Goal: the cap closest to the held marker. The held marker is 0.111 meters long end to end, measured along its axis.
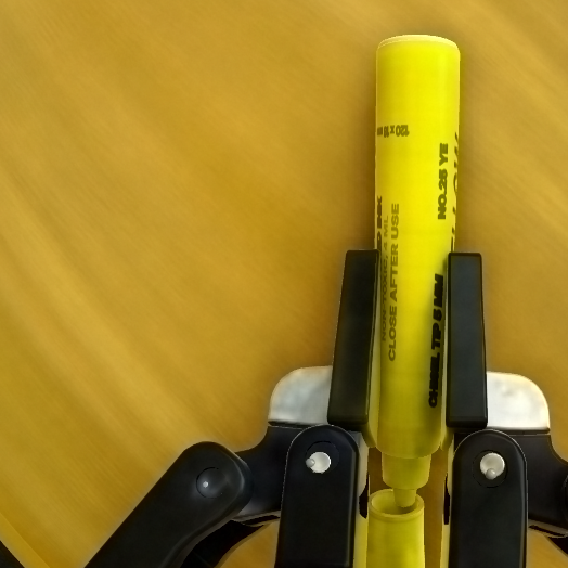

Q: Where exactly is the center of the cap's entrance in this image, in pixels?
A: (395, 502)
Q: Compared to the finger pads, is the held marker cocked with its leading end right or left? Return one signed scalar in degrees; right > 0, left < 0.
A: -1
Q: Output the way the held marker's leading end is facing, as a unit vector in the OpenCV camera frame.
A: [-0.02, 0.99, 0.11]
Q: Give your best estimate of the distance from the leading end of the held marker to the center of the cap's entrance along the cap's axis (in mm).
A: 2 mm
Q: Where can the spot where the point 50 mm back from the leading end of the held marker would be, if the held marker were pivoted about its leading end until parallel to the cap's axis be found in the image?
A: (411, 317)
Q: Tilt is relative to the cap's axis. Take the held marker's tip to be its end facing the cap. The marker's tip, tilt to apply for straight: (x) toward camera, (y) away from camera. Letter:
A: x
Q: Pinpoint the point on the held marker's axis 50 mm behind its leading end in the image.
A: (412, 319)
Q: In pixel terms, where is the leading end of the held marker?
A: (403, 507)
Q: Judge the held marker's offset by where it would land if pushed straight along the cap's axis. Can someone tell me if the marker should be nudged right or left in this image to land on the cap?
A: It should be nudged left.
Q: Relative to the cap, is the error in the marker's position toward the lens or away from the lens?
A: Toward the lens
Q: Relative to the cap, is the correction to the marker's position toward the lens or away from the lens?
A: Away from the lens
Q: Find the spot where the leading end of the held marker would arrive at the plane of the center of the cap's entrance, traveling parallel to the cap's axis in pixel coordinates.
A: (403, 512)
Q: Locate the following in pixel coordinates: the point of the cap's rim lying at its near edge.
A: (394, 514)
